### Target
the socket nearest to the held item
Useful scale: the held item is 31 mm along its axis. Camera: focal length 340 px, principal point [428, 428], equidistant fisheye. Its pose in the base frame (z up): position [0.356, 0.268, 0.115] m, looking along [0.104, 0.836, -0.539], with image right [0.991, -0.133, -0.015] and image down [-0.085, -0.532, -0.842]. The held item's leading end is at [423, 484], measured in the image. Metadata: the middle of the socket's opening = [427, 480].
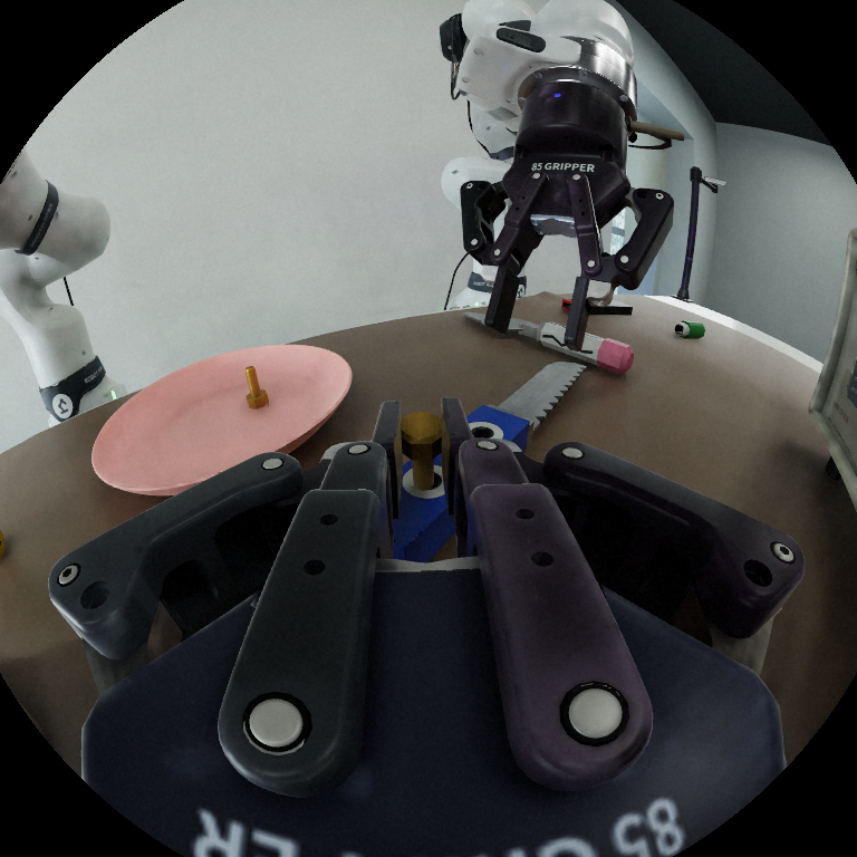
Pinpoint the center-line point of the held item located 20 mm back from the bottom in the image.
[422, 447]
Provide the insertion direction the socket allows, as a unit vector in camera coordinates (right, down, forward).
[0.02, 0.84, 0.54]
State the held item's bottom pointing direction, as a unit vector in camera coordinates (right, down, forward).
[0.02, 0.76, 0.64]
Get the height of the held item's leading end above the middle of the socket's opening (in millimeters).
2.6
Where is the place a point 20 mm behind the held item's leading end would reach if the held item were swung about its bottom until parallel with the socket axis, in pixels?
[422, 443]
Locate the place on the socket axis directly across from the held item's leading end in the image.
[427, 475]
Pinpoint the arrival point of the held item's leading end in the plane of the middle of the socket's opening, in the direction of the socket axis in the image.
[423, 489]
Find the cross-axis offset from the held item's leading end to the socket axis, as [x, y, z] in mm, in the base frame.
[2.2, 5.3, 0.0]
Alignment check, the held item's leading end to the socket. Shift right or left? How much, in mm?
1.6 mm right
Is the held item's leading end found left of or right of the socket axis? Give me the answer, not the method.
left
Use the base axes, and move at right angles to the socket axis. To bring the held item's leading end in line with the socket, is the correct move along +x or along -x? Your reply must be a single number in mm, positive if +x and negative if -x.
2.2
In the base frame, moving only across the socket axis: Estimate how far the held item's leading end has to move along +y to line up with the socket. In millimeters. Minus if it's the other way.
5.3
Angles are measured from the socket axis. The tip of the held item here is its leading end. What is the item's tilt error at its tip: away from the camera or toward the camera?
The tip is off by 7.5° away from the camera.
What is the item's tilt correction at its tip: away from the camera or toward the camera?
The tip needs 7.5° toward the camera.
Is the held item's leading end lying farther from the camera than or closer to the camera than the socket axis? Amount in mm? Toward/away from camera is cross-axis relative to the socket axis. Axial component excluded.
5.5 mm closer
